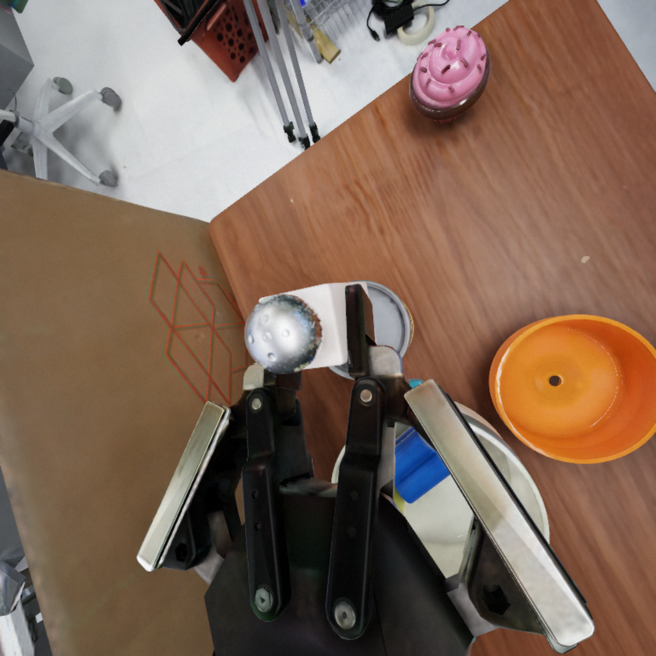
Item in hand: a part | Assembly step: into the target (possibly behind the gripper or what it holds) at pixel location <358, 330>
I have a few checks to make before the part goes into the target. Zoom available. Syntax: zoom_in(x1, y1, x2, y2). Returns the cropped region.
zoom_in(190, 210, 410, 430)
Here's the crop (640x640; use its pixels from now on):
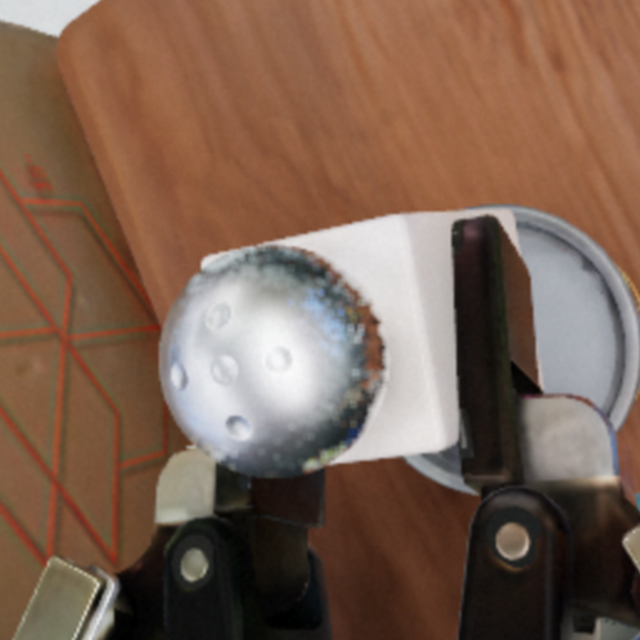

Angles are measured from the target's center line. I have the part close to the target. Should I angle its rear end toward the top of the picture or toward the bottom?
Top

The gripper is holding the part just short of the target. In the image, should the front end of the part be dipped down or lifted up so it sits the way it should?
down

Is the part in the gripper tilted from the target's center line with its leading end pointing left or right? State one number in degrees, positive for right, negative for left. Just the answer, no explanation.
-1.4

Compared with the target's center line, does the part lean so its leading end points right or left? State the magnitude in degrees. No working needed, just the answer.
Left, 1.4°

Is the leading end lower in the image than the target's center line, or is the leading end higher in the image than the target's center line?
Higher

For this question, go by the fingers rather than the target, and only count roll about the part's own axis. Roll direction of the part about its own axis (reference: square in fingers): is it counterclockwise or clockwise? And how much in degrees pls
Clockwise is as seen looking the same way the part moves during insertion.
0.0°

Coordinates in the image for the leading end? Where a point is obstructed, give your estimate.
[439, 320]

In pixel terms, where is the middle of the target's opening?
[489, 351]

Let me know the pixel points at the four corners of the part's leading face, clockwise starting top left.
[338, 246], [514, 208], [547, 399], [371, 424]

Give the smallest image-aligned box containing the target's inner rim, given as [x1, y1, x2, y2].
[368, 219, 624, 480]

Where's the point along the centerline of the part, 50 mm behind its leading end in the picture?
[334, 346]

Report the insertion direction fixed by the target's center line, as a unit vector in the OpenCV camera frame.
[0.34, -0.03, 0.94]

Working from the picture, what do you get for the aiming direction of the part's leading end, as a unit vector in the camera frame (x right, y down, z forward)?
[0.32, -0.09, 0.94]

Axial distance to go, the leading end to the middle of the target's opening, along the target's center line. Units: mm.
Unclear from nearly end-on: about 20 to 40 mm. A side view would help.

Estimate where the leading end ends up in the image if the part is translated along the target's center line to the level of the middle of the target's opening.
[484, 319]

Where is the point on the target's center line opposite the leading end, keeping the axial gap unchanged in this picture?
[445, 358]

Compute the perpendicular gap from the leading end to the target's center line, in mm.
7 mm

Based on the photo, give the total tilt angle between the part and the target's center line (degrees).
3.8°
